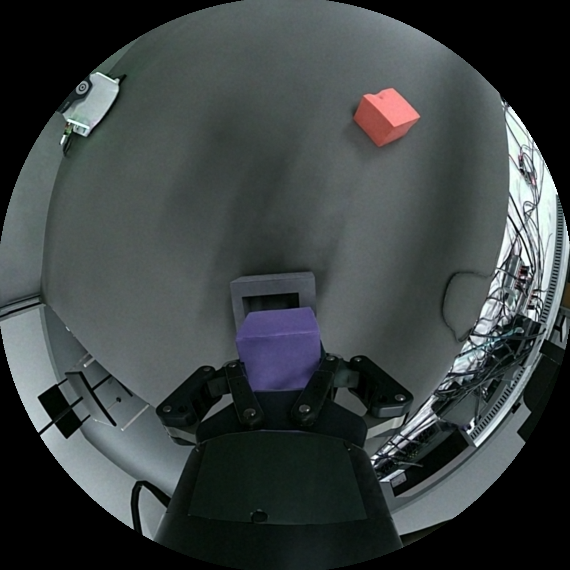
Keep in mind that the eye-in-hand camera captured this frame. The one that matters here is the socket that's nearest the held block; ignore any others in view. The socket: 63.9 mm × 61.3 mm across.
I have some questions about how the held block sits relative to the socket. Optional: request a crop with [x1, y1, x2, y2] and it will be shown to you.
[220, 280, 350, 410]
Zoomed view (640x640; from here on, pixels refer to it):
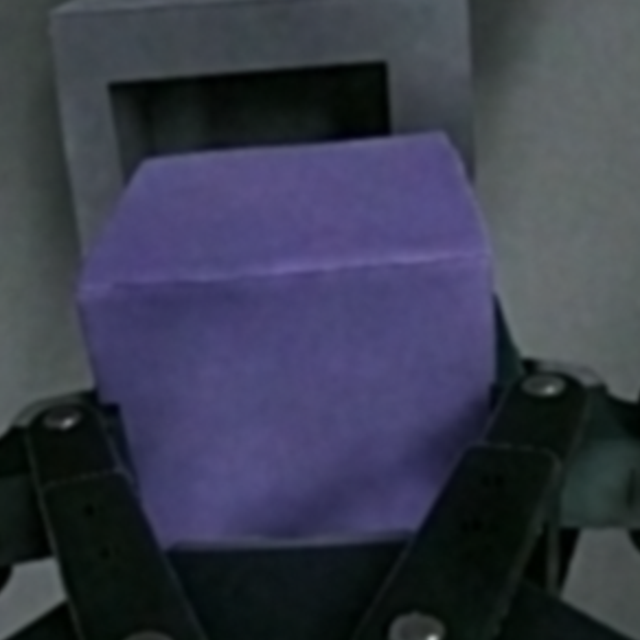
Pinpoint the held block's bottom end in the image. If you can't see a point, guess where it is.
(303, 272)
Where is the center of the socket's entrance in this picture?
(258, 199)
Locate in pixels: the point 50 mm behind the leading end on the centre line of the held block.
(304, 404)
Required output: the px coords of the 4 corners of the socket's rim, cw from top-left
(107, 77), (386, 60), (401, 309), (142, 317)
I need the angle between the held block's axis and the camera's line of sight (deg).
26°
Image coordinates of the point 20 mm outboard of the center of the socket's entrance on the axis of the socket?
(247, 233)
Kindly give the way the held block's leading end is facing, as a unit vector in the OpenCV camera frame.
[-0.02, -0.20, 0.98]
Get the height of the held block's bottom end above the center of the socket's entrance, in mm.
22 mm
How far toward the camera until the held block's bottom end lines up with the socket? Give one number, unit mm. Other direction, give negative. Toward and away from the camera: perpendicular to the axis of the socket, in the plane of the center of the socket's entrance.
+4
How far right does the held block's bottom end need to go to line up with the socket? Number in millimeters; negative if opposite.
-14
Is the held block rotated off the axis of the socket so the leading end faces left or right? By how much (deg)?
left, 5°
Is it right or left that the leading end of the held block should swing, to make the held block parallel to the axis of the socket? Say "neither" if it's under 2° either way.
right
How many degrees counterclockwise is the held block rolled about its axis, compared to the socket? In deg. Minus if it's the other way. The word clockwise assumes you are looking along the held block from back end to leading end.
0
